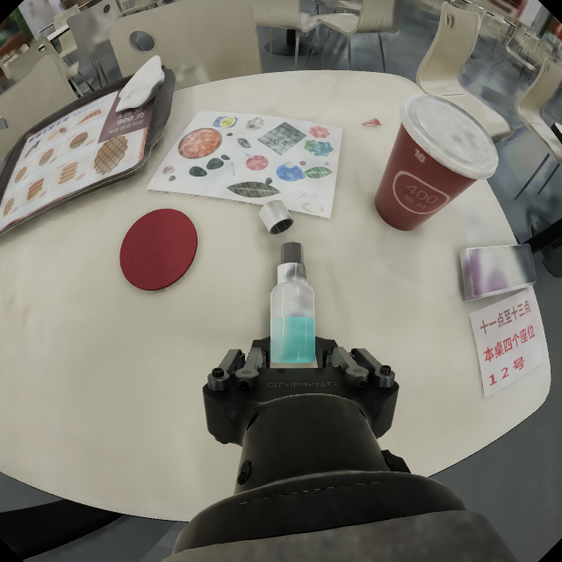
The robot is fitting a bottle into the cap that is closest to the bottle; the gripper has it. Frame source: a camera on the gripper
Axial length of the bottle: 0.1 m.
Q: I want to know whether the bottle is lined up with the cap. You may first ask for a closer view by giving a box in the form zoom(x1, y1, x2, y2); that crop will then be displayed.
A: zoom(260, 210, 390, 340)
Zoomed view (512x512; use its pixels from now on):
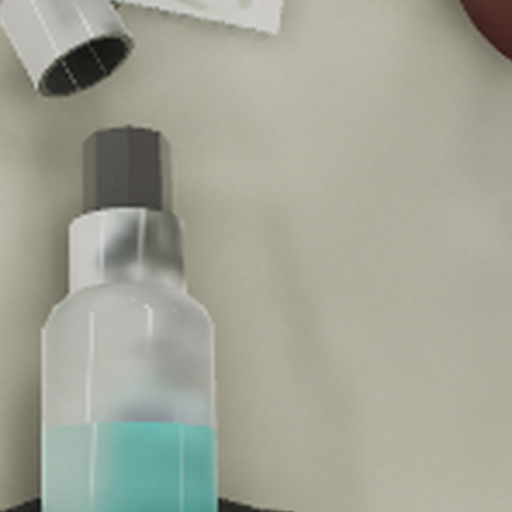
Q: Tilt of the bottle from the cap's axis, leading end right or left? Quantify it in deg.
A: right, 27 degrees
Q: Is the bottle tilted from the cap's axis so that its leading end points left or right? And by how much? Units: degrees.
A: right, 27 degrees
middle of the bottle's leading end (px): (126, 143)
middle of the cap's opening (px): (86, 66)
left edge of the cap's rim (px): (46, 89)
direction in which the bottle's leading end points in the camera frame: [0.00, -0.97, 0.26]
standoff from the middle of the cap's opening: 21.4 mm
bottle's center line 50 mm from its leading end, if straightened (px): (235, 336)
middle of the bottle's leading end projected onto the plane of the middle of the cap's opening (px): (83, 68)
